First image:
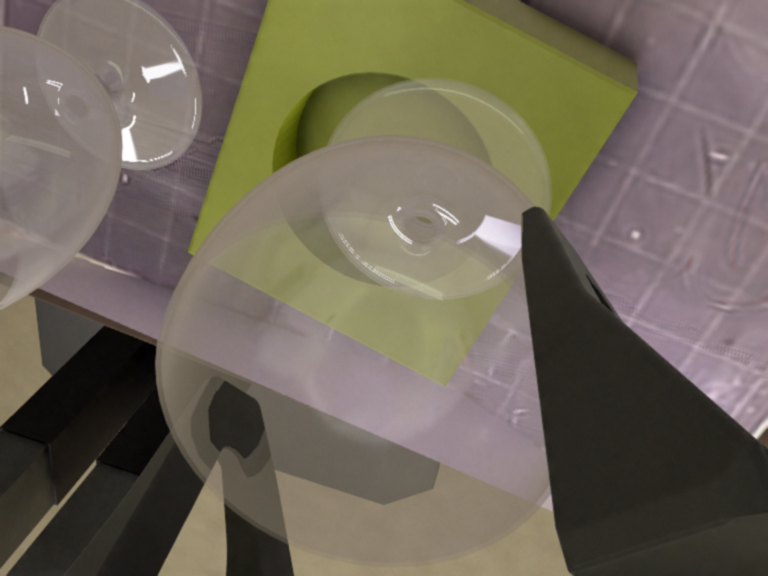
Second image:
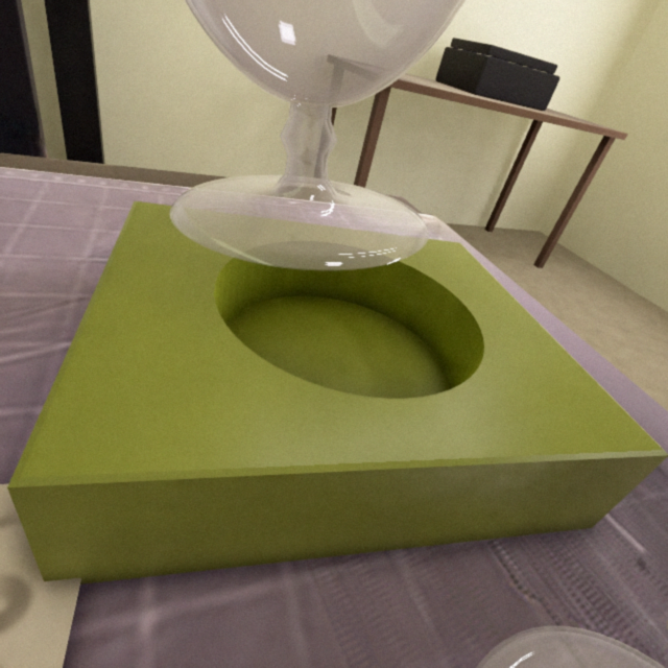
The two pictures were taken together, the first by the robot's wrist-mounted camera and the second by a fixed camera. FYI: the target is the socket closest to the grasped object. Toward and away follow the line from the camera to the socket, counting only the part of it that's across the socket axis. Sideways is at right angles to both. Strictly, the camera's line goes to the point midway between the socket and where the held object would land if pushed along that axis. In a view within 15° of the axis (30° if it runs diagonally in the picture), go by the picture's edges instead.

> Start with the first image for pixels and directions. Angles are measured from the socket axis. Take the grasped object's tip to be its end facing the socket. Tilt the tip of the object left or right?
Right
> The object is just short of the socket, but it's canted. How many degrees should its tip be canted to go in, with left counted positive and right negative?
-3°
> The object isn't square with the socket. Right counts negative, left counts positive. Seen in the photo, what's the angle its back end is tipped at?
-3°
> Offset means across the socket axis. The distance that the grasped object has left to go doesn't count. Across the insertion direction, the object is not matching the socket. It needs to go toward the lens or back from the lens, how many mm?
Back from the lens, 15 mm.
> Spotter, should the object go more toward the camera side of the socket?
No
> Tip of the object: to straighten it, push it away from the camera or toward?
Toward
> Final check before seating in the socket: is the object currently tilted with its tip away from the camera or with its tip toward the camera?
It is tilted with its tip 6° away from the camera.
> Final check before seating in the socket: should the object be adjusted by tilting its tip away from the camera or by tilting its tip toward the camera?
It should be adjusted by tilting its tip 6° toward the camera.
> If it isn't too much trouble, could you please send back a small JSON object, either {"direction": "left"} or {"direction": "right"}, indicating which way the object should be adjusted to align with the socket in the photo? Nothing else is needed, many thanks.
{"direction": "left"}
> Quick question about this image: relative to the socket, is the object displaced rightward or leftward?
It's displaced rightward.
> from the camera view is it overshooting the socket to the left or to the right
to the right
